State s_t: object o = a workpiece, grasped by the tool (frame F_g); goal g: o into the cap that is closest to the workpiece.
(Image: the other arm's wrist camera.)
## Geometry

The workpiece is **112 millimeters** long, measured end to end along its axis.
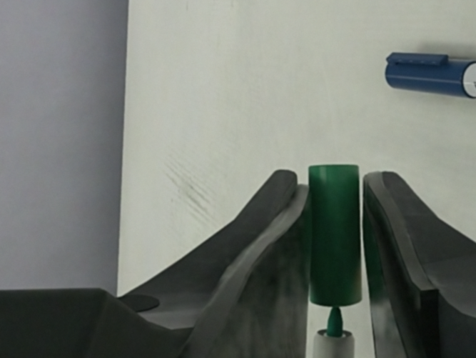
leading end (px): x=336, y=305
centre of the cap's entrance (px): x=336, y=302
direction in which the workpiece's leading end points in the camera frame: [0.05, -0.99, 0.14]
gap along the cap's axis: 0.7 mm
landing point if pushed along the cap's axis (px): x=336, y=302
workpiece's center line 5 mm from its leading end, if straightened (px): x=336, y=328

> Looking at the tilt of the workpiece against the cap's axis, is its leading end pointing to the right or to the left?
right

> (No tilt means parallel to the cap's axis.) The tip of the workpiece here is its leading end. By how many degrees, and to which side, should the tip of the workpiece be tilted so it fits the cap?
4° to the left
